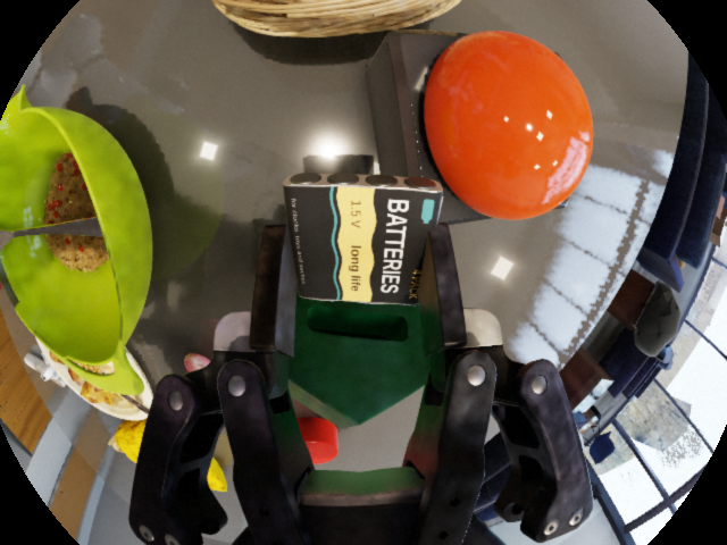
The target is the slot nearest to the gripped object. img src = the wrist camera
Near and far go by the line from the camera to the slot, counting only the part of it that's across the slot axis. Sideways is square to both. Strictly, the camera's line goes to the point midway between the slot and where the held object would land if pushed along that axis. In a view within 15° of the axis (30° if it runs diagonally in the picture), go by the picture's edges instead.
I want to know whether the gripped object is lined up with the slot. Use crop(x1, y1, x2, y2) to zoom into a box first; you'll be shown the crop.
crop(230, 150, 520, 440)
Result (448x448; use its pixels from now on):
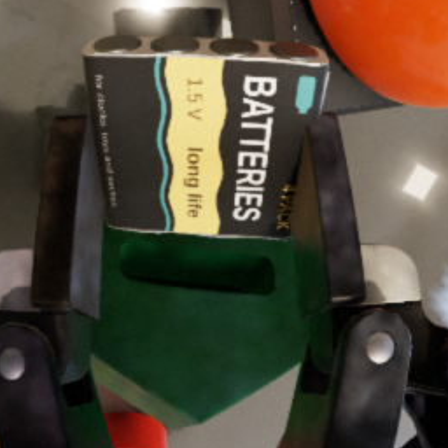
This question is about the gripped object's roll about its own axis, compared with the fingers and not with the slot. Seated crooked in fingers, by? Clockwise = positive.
+5°
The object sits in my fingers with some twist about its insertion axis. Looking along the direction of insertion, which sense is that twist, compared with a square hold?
Clockwise
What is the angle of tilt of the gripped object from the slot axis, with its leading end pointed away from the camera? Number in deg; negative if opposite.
-9
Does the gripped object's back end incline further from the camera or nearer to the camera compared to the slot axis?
Further
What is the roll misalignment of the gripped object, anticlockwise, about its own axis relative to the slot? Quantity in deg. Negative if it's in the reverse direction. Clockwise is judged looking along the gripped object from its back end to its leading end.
-6
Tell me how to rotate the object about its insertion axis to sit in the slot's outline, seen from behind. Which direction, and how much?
Counterclockwise, 6 degrees
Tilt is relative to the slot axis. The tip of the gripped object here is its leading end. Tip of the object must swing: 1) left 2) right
1
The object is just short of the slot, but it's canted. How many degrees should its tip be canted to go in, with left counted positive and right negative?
+20°
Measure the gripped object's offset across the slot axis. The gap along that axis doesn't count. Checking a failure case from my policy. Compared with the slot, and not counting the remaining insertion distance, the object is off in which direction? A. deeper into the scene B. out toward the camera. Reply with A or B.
B
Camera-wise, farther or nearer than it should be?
Nearer
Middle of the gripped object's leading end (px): [200, 221]
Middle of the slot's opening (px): [200, 268]
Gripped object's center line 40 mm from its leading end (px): [204, 58]
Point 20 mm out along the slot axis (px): [221, 236]
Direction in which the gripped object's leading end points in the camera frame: [-0.02, 0.79, 0.61]
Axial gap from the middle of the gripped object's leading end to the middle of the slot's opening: 25.5 mm
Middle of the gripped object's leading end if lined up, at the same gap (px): [228, 225]
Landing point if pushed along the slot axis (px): [176, 266]
